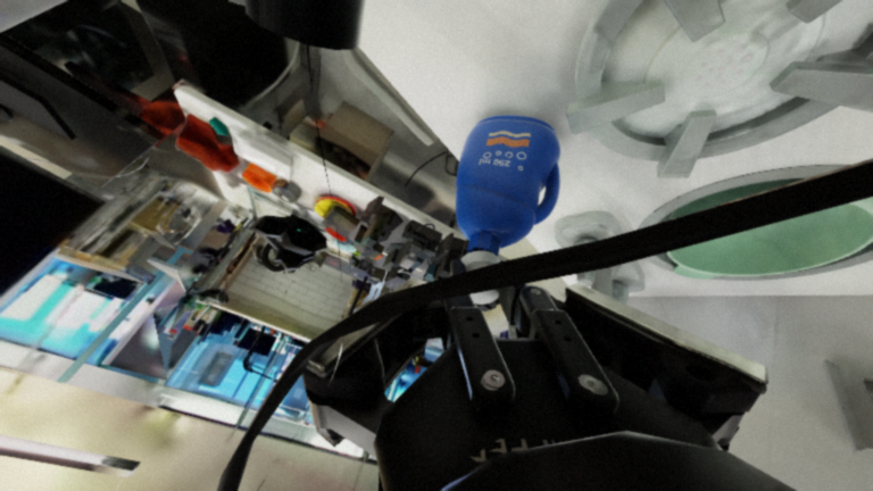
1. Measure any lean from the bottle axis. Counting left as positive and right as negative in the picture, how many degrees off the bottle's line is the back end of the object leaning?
-15°

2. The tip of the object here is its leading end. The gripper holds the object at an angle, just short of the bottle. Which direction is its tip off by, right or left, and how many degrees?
Left, 15 degrees

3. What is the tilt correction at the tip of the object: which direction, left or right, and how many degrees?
Right, 15°

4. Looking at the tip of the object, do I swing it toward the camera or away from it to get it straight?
Toward

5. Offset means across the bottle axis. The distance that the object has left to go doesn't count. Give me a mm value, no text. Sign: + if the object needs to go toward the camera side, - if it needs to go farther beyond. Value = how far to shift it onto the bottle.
2.3
